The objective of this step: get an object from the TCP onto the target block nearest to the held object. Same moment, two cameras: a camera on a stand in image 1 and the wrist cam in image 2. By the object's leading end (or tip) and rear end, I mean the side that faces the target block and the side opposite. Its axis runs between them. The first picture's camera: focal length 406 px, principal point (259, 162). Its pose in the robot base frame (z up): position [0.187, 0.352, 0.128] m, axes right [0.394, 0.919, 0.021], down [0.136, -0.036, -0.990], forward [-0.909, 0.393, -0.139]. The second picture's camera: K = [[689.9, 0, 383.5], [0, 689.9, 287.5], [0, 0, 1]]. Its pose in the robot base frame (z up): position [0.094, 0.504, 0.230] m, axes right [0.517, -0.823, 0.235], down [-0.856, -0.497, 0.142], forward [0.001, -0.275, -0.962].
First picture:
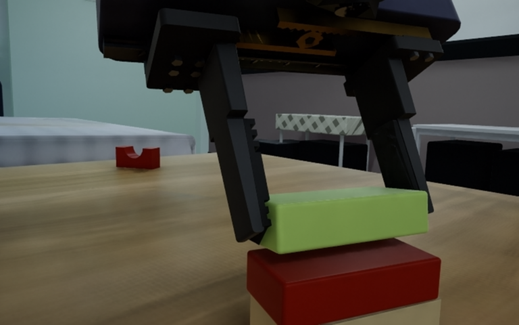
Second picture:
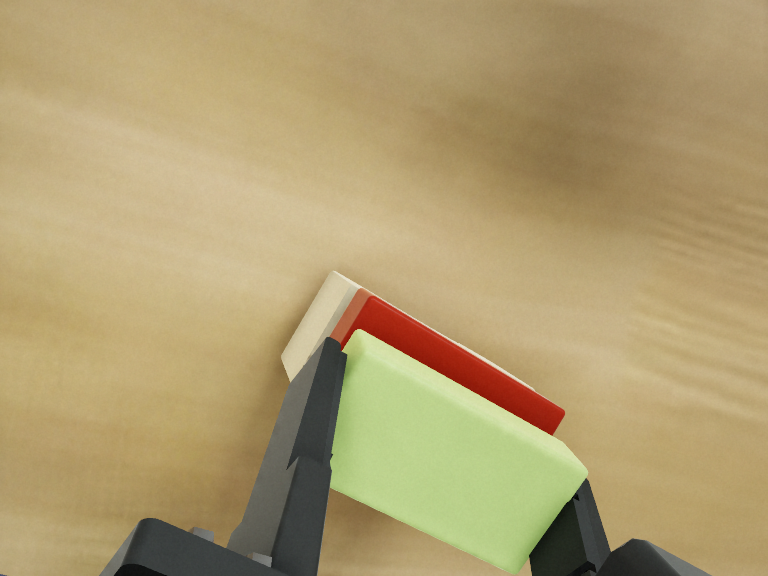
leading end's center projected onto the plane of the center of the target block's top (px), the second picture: (425, 432)
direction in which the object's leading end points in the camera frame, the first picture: [0.03, 1.00, 0.02]
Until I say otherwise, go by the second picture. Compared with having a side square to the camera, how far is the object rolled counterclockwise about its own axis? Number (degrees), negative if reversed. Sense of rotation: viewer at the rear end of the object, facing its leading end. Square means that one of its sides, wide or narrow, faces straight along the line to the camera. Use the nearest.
32
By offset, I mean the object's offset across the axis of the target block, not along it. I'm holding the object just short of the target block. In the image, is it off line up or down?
down
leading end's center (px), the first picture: (334, 235)
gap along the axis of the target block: 4.2 mm
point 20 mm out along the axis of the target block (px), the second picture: (473, 439)
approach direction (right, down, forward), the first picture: [-0.02, 0.99, 0.14]
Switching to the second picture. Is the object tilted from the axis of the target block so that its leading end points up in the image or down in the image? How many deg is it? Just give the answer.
up, 6°
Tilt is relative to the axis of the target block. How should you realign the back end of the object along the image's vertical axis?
Tilt it up
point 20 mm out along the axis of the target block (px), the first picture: (346, 196)
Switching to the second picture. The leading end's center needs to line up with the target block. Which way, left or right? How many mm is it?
right, 4.4 mm
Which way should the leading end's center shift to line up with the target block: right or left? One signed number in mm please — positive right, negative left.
4.4
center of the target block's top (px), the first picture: (343, 253)
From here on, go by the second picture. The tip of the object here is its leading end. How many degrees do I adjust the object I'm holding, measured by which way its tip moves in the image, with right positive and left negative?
-4°
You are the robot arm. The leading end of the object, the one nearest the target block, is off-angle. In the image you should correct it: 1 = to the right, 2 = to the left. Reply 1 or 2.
2
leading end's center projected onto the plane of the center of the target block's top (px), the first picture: (334, 246)
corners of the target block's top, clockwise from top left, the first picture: (245, 249), (383, 231), (444, 257), (284, 285)
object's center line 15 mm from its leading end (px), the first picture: (333, 193)
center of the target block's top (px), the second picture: (443, 409)
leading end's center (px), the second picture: (430, 439)
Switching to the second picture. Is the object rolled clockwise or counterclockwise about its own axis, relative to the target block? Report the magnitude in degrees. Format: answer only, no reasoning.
counterclockwise, 1°
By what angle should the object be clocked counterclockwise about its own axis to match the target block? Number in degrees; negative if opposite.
-1
